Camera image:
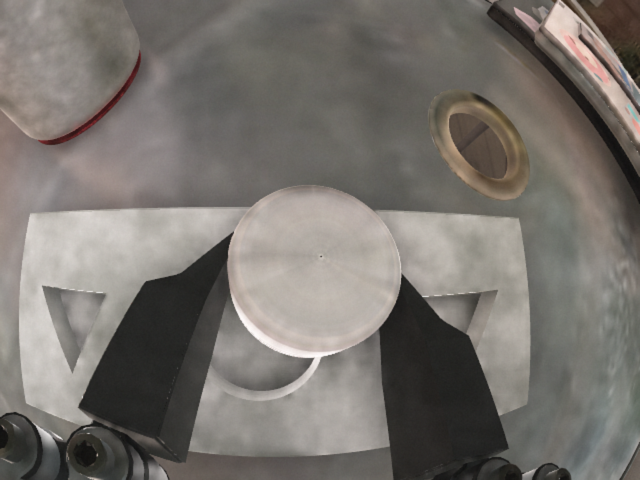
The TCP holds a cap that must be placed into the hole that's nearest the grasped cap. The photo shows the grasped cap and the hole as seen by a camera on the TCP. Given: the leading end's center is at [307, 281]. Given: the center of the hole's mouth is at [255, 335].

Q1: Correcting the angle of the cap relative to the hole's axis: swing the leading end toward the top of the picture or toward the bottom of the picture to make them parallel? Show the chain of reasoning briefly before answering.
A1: Leading end at [307, 281]
10 mm back along its center line: [313, 269]
If it were straight, that would be at [310, 277]
The difference has a component of 8.5 px toward the top of the picture
At about 4.0 px/mm, that's 8.5 / 4.0 = 2.1 mm
Its tail end leans asin(2.1 / 10) = 12° that way, so its leading end points toward the bottom of the picture
=> Up
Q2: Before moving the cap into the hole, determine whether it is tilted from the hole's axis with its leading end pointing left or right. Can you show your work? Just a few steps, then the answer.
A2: Leading end at [307, 281]
10 mm back along its center line: [313, 269]
If it were straight, that would be at [310, 277]
The difference has a component of 3.6 px right
At about 4.02 px/mm, that's 3.6 / 4.02 = 0.9 mm
Its tail end leans asin(0.9 / 10) = 5° that way, so its leading end points left
=> Left
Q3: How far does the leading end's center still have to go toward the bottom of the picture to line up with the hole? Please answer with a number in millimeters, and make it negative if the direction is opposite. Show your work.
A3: Leading end at [307, 281], hole at [255, 335]
Gap along the axis ≈ 10.5 mm
Pushed straight in, it lands at [304, 284]
Its miss has a component of 52.4 px toward the top of the picture
Scale that way ≈ 3.17 px/mm
Offset = 52.4 / 3.17 = 16.5 mm
=> 16.5
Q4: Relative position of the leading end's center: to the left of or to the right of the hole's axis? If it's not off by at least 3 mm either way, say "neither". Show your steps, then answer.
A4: Leading end at [307, 281], hole at [255, 335]
Gap along the axis ≈ 10.5 mm
Pushed straight in, it lands at [304, 284]
Its miss has a component of 48.7 px right
Scale that way ≈ 3.19 px/mm
Offset = 48.7 / 3.19 = 15.3 mm
=> Right
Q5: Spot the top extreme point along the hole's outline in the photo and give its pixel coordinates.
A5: [256, 266]
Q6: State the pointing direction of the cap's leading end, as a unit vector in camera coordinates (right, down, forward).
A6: [-0.21, 0.43, 0.88]
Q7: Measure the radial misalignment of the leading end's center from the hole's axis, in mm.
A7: 22.5
